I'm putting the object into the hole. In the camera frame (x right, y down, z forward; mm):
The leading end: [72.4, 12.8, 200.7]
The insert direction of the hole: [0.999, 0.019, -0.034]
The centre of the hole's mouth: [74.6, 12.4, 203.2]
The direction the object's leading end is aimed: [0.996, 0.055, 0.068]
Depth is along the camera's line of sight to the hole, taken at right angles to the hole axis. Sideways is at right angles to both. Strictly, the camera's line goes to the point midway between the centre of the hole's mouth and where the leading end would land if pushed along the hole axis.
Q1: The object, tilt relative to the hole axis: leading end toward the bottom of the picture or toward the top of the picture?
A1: down
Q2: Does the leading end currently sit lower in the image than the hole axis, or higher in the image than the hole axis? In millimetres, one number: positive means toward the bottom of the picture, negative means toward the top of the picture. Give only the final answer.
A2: +0.6
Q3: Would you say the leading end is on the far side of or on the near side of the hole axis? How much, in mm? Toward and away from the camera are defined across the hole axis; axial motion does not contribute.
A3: 2.5 mm to the near side
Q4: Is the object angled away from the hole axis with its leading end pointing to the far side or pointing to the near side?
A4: far side
